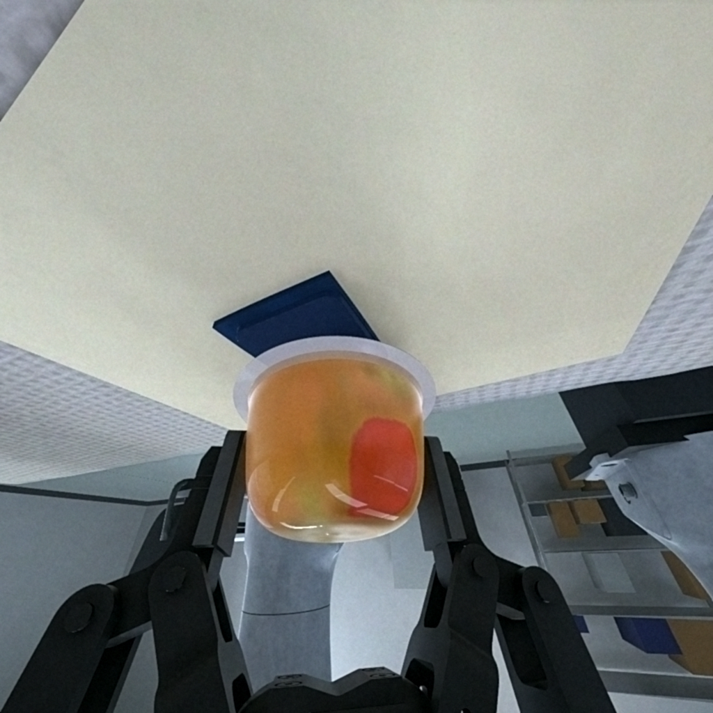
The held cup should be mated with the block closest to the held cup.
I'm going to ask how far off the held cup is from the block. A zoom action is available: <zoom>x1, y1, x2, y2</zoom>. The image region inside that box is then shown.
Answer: <zoom>140, 260, 530, 650</zoom>
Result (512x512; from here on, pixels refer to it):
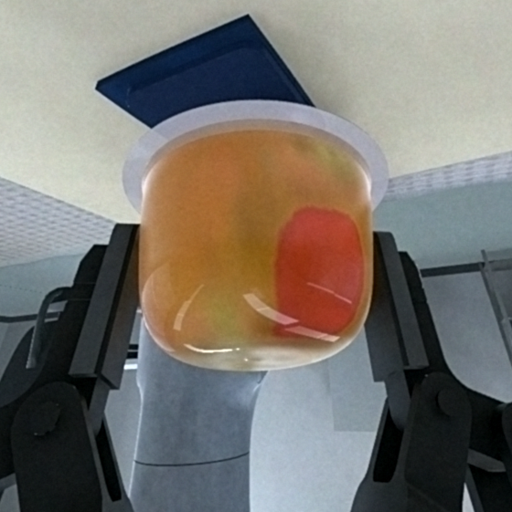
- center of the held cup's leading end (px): x=256, y=196
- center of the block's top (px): x=229, y=120
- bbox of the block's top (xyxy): [114, 41, 326, 169]
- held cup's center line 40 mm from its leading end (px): x=254, y=324
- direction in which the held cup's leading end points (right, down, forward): [-0.04, -0.73, 0.68]
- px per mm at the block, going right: 2.5
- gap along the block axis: 32.9 mm
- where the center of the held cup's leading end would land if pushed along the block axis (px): x=257, y=119
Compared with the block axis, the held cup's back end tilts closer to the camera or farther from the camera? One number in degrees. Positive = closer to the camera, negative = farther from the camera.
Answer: +8
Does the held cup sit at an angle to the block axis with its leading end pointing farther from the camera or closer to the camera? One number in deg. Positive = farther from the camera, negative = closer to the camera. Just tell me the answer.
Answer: +8
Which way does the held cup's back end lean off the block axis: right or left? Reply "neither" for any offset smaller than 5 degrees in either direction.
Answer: neither
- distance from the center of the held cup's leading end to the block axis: 10.7 mm
